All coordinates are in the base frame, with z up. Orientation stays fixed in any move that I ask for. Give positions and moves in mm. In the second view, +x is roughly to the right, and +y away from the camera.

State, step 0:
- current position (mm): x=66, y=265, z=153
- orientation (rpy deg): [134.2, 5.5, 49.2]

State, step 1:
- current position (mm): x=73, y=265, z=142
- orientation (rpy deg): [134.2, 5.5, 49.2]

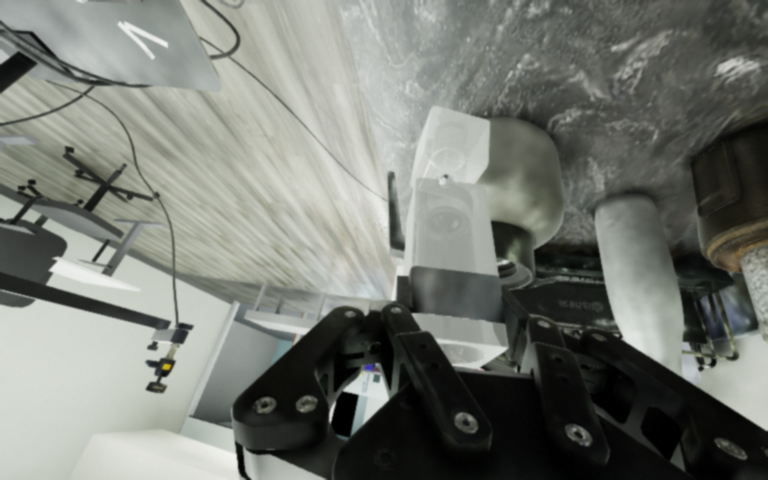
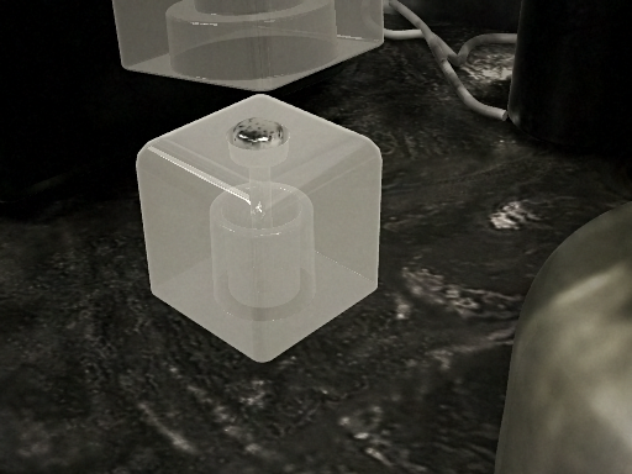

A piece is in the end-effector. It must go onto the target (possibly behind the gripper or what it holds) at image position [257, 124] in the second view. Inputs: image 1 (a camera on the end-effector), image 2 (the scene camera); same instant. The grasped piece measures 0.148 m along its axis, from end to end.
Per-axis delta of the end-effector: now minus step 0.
x=7, y=0, z=-11
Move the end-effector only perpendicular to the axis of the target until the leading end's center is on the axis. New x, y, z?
x=73, y=265, z=142
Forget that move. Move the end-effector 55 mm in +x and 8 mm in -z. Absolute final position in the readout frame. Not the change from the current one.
x=128, y=265, z=134
